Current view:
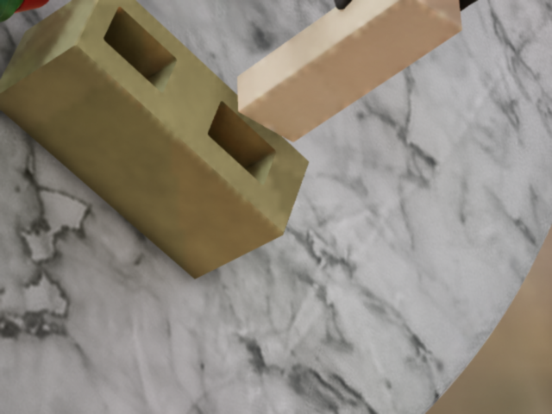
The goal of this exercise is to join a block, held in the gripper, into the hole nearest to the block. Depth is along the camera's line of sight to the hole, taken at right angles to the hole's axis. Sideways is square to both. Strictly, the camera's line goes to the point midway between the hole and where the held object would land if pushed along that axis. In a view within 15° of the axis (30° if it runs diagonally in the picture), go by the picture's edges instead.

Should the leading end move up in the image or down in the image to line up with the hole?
down

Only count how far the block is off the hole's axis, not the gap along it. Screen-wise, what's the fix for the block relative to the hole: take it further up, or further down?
Take it further down on the screen.

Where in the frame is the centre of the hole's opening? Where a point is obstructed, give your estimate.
(242, 142)

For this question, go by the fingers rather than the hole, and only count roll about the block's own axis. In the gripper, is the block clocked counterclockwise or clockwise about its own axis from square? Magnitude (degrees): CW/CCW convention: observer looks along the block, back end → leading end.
5° counterclockwise

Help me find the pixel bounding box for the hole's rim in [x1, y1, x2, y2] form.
[207, 99, 276, 185]

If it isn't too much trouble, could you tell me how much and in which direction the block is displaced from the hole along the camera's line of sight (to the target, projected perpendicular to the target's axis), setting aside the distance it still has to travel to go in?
3.6 mm away from the camera

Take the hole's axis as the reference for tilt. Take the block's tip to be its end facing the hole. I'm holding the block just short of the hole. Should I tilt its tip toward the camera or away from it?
Away from the camera.

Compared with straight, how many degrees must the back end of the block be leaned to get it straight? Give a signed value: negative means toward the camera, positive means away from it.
-5°

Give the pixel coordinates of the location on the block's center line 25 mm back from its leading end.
(318, 73)

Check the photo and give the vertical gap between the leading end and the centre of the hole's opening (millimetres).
12.0

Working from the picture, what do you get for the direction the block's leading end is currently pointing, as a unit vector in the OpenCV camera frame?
[-0.69, 0.44, 0.57]

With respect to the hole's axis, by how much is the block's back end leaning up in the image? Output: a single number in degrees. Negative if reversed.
+4

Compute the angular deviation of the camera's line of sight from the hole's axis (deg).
51

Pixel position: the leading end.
(264, 110)

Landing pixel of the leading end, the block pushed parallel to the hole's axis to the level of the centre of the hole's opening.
(239, 124)

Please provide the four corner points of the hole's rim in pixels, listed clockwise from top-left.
(221, 99), (276, 151), (263, 185), (207, 134)

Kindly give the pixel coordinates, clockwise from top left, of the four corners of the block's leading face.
(236, 76), (291, 108), (293, 143), (237, 112)

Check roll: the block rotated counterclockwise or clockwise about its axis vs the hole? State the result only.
counterclockwise

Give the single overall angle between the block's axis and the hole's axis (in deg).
6
